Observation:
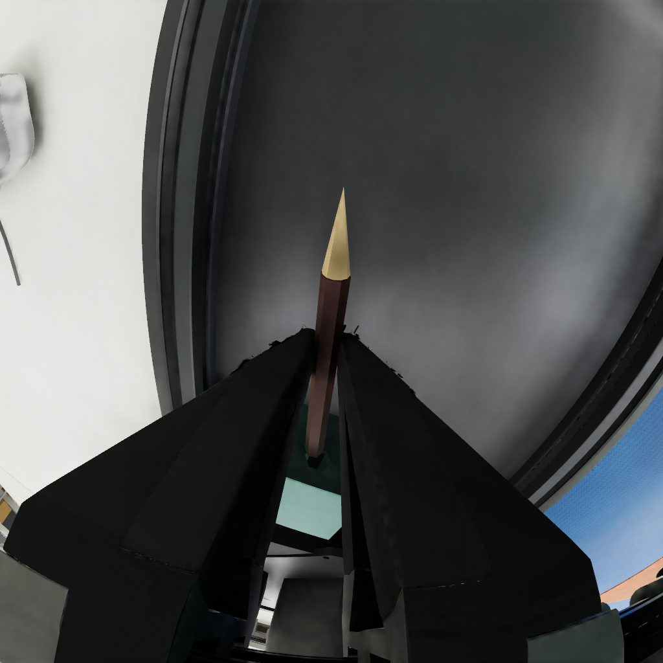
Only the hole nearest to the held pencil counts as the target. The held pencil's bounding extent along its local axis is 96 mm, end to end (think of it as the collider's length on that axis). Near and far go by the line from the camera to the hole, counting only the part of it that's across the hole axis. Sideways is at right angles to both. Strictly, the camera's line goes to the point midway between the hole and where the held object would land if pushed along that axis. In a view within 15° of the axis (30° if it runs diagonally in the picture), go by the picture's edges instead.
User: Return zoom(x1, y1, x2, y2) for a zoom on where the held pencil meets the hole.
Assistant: zoom(260, 390, 360, 490)
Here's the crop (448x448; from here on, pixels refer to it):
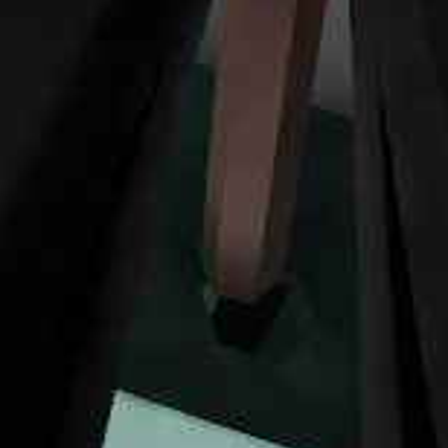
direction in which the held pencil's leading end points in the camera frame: [-0.11, 0.77, 0.63]

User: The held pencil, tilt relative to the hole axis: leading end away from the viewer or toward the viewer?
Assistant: away

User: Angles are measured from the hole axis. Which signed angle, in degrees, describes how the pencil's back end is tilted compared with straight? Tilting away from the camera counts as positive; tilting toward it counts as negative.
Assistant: -9°

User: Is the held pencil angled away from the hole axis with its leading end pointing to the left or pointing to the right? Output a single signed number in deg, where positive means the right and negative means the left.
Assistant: 10

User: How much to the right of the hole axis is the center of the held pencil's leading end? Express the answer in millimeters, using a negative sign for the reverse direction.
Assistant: -3.0
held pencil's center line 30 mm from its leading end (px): [269, 56]

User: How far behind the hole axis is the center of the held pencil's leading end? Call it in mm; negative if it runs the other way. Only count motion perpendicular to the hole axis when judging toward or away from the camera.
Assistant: 2.2

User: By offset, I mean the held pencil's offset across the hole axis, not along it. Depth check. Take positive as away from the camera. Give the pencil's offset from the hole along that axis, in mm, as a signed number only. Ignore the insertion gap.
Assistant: +2.2
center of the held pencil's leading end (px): [240, 271]
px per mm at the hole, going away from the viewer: 9.3
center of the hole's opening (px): [259, 309]
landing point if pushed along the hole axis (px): [238, 275]

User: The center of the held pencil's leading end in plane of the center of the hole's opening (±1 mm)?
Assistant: yes
